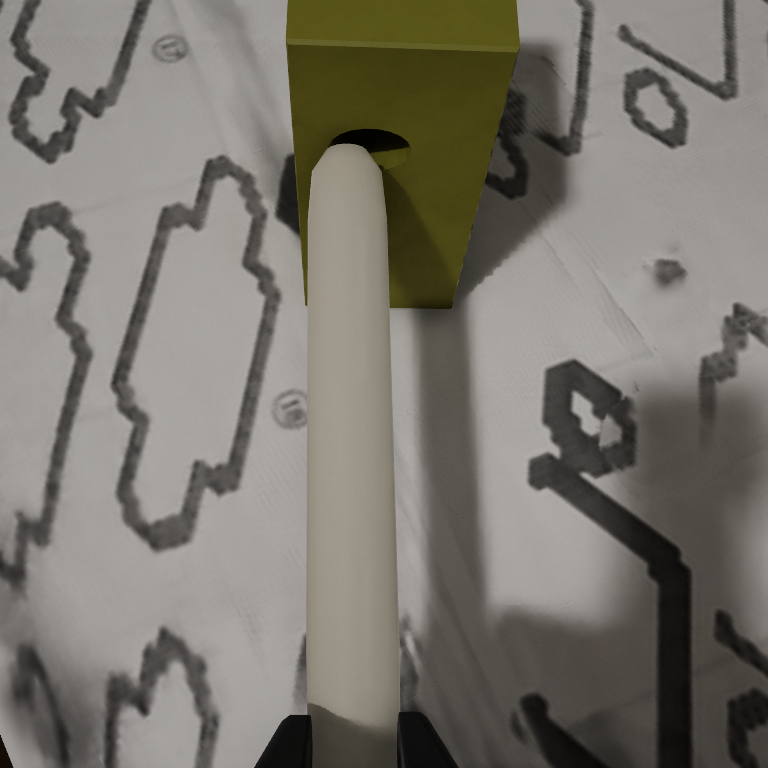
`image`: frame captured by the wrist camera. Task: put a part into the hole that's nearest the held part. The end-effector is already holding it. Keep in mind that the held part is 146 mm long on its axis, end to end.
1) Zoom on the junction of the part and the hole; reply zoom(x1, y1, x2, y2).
zoom(120, 20, 540, 440)
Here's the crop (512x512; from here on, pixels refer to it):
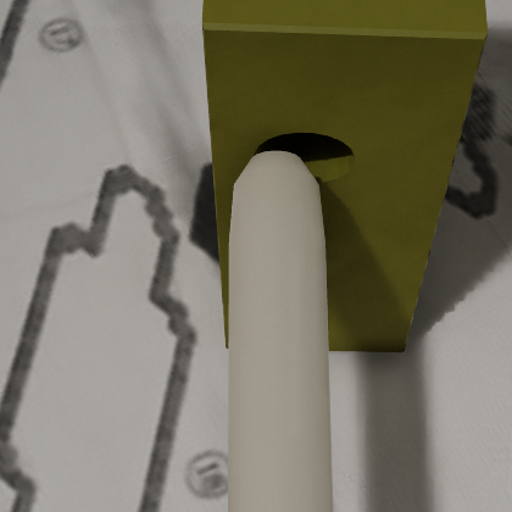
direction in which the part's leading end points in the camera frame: [-0.03, -0.92, 0.38]
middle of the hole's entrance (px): (304, 159)
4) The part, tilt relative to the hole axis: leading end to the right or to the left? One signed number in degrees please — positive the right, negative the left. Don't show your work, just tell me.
-2
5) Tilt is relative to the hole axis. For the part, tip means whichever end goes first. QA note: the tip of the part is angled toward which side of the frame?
Left
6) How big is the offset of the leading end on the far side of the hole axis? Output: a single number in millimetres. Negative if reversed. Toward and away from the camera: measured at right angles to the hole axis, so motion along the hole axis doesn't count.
-1.7
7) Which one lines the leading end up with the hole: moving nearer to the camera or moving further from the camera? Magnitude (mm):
further, 1.7 mm
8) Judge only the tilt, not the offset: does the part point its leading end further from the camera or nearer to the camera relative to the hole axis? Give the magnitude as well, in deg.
0 deg
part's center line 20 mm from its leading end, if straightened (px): (273, 293)
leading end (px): (276, 162)
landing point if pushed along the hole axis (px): (276, 150)
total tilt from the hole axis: 2 deg
